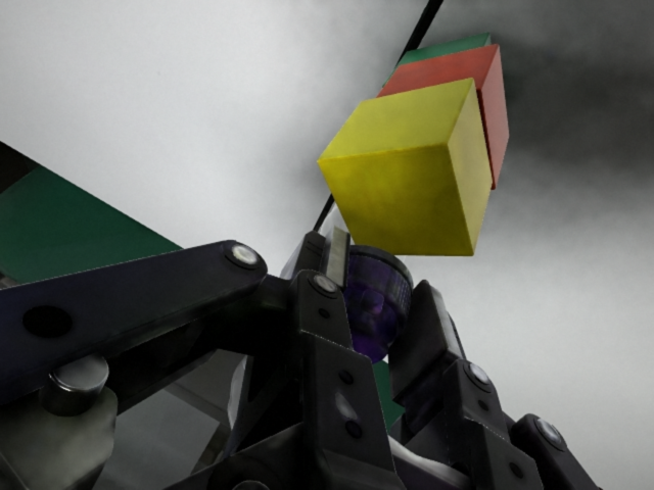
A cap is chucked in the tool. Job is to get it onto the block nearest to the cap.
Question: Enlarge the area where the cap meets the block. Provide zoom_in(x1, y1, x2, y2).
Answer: zoom_in(260, 50, 560, 350)
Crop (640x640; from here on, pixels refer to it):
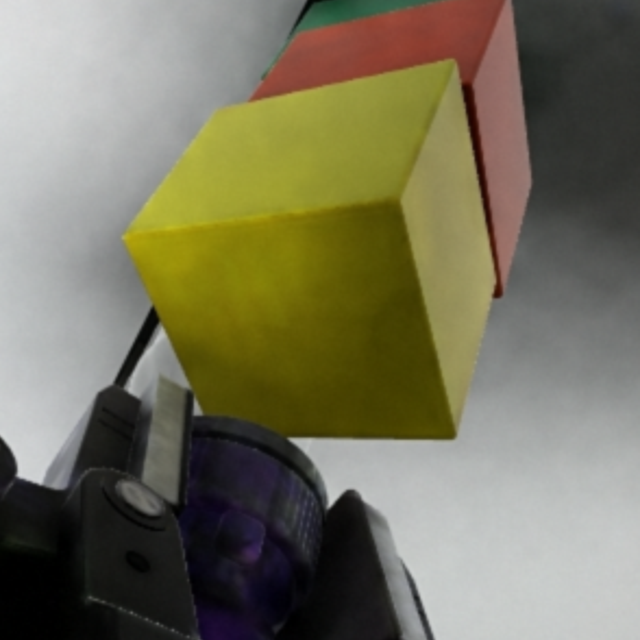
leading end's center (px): (227, 488)
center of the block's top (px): (288, 340)
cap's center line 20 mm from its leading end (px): (199, 586)
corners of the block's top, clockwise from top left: (117, 236), (399, 197), (457, 442), (211, 440)
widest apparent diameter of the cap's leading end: 201 px
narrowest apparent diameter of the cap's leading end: 134 px
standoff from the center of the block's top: 30.7 mm
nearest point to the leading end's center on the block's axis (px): (230, 464)
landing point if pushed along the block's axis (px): (284, 365)
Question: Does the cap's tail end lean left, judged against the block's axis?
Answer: no
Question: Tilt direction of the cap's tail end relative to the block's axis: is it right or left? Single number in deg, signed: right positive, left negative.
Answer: 6
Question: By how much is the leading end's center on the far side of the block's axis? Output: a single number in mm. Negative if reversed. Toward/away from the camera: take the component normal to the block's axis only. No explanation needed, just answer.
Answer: 6.1
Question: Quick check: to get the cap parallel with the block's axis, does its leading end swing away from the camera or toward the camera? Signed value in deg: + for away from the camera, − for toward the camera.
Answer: -7
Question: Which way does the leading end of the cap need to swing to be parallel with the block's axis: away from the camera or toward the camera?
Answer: toward
